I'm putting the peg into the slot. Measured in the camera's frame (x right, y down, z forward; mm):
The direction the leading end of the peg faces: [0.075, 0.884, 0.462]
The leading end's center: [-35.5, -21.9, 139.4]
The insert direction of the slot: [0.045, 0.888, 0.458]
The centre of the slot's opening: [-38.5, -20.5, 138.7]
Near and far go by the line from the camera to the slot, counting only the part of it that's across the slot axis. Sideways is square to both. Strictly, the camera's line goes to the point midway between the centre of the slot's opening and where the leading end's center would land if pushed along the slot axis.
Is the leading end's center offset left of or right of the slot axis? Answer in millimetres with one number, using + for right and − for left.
3

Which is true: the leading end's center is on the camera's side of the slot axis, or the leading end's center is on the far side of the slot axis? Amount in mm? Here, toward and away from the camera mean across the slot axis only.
0 mm

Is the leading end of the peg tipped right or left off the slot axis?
Right
